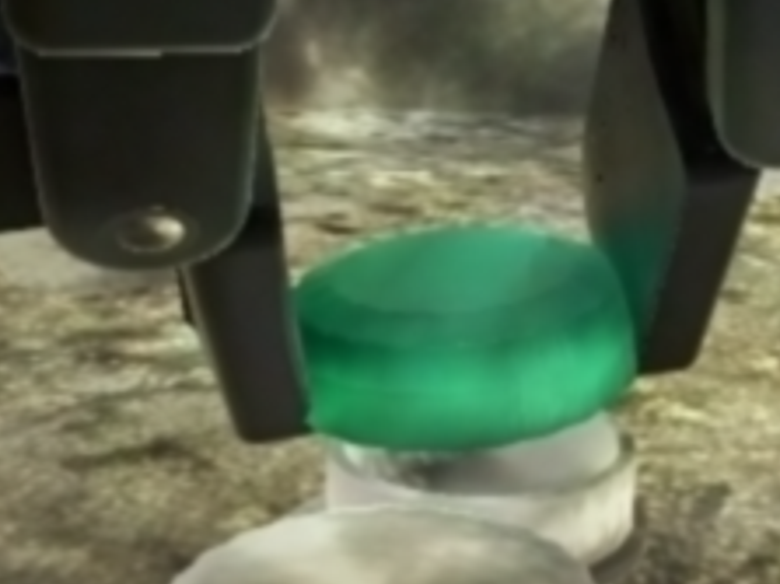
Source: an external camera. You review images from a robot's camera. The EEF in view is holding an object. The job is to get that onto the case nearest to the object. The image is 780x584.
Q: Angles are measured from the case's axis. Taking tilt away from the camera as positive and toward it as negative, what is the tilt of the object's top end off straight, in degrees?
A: -4°
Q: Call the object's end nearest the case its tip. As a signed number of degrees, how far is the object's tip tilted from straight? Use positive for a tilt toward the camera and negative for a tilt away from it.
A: -4°
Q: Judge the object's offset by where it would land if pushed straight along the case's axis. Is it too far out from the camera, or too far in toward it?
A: Too far out from the camera, 5.5 mm.
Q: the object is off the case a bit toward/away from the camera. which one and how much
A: away, 5.5 mm
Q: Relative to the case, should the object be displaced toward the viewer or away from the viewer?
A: Toward the viewer
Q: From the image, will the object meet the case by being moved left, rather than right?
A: No
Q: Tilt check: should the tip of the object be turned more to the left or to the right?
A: left
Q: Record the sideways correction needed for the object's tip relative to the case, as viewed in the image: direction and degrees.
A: Left, 5°
